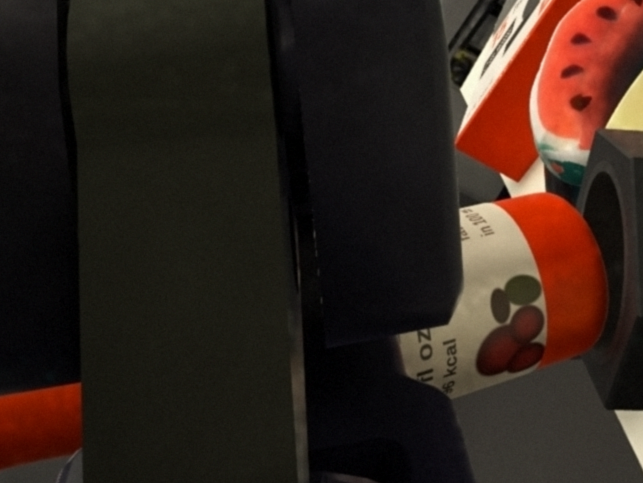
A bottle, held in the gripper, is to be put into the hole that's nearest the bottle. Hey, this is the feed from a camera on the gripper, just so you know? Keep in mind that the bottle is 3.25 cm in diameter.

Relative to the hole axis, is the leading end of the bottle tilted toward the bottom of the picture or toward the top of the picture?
up
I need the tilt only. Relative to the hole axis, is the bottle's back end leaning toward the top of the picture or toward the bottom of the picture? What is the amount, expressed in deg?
down, 15°
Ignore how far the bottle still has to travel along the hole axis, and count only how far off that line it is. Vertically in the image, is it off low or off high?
Low
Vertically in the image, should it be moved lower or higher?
Higher
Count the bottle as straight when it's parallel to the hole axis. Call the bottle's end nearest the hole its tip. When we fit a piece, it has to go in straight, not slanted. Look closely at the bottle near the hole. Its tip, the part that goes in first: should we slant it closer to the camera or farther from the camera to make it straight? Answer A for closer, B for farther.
A
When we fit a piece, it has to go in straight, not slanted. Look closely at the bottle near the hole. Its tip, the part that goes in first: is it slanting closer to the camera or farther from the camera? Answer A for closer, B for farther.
B
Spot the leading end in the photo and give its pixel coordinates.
(569, 268)
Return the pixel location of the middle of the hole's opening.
(599, 260)
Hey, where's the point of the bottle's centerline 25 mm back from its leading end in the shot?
(454, 299)
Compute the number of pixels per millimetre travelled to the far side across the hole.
1.2
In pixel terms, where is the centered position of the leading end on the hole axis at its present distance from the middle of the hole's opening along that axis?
(568, 258)
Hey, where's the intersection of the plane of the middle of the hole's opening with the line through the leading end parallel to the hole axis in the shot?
(599, 269)
